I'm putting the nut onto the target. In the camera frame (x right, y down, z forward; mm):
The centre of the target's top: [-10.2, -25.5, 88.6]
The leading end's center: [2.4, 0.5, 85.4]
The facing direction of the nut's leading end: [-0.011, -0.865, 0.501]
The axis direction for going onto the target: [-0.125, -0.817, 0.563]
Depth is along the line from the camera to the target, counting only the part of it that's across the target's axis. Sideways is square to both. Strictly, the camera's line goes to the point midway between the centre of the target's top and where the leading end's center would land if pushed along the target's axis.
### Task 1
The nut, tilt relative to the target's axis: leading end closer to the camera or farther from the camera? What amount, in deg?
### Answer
4.2 deg closer
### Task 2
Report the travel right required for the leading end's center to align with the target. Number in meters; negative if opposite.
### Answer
-0.0089
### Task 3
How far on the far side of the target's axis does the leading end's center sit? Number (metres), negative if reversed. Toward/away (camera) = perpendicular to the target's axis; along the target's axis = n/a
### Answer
0.0126
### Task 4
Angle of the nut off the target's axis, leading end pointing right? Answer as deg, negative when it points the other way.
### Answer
6.8
